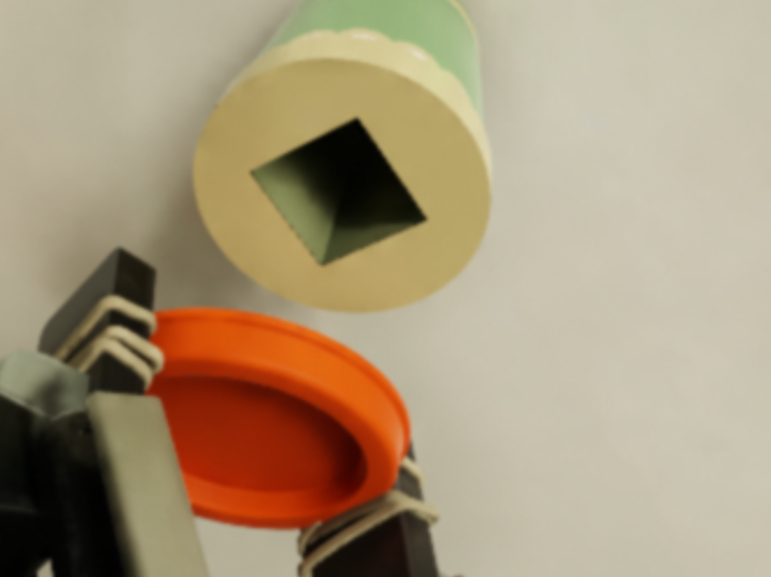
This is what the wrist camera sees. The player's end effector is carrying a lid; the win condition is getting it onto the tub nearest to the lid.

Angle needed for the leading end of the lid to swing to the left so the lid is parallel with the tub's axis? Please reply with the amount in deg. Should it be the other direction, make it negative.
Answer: -4.7

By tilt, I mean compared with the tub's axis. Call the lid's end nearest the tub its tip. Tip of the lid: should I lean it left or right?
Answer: Right.

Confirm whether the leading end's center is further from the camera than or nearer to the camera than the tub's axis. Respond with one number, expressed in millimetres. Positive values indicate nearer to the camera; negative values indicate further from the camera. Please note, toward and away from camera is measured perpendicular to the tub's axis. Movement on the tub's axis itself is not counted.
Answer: -29

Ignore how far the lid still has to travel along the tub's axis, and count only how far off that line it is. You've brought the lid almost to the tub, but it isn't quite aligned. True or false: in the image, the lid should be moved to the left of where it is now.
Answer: False

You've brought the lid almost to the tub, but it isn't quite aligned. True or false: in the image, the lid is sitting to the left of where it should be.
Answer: True

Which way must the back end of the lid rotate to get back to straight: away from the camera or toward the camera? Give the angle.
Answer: Toward the camera, 12.1°

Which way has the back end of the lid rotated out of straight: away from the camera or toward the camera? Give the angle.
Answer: Away from the camera, 12.1°

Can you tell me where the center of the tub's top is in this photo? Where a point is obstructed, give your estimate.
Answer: [338, 195]

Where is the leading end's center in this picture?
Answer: [243, 411]

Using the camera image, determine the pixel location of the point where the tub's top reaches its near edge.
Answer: [381, 65]

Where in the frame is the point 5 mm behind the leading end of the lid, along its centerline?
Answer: [237, 439]

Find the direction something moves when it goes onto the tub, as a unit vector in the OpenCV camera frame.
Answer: [0.21, -0.59, 0.78]

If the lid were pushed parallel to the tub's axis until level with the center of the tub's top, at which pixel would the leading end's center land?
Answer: [274, 320]

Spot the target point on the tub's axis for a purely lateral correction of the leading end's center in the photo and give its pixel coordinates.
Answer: [311, 282]
